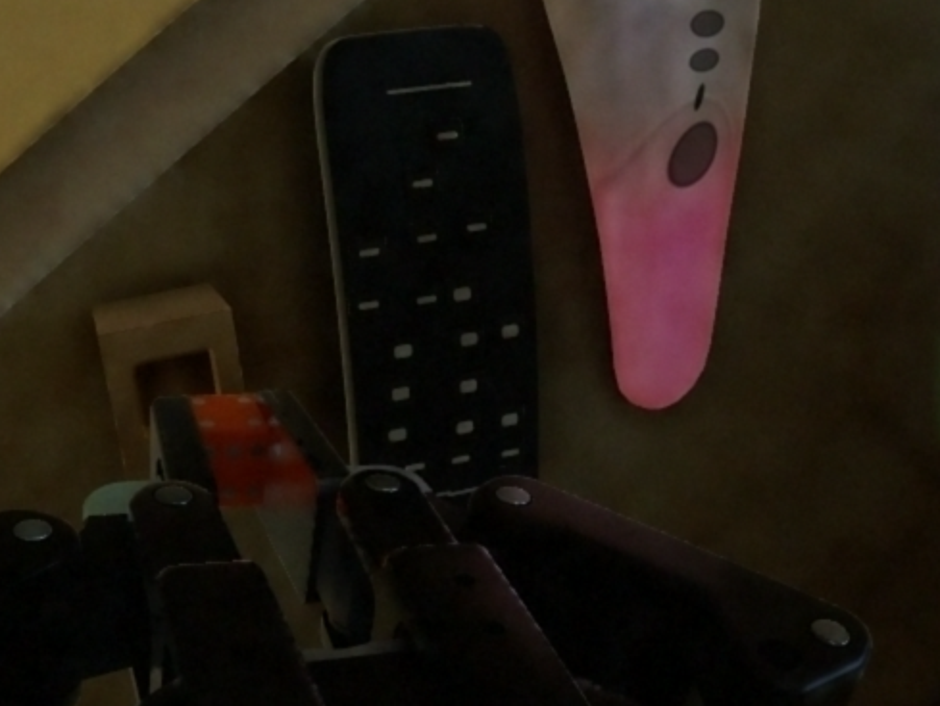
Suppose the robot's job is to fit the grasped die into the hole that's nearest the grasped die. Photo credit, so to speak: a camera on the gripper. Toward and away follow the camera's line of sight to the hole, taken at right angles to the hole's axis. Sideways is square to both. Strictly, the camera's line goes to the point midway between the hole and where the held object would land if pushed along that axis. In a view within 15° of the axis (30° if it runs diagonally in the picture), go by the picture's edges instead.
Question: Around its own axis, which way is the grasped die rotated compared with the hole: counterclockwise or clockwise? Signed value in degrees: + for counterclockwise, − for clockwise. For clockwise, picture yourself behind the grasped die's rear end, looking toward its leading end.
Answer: -11
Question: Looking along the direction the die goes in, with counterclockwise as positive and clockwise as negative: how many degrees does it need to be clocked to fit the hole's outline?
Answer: 11°
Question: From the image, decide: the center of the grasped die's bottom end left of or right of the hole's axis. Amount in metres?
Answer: 0.0035 m right
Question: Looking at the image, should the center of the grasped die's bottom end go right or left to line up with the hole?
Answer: Left
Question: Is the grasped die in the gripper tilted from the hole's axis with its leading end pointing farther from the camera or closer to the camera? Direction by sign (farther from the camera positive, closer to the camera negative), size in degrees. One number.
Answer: -9
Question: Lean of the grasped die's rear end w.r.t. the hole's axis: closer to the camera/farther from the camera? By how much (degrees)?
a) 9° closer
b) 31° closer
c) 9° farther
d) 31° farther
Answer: c
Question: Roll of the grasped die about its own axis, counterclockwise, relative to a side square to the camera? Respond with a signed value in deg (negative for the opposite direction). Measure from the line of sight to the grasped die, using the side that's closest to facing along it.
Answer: -22
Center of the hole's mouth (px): (179, 394)
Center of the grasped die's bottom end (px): (215, 429)
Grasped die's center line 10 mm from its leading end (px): (225, 456)
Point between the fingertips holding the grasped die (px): (218, 442)
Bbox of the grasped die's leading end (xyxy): [172, 390, 258, 466]
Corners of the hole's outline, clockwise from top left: (130, 363), (213, 346), (226, 425), (145, 442)
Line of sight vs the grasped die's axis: 31°
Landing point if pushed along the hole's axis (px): (194, 387)
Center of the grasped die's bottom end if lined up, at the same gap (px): (197, 437)
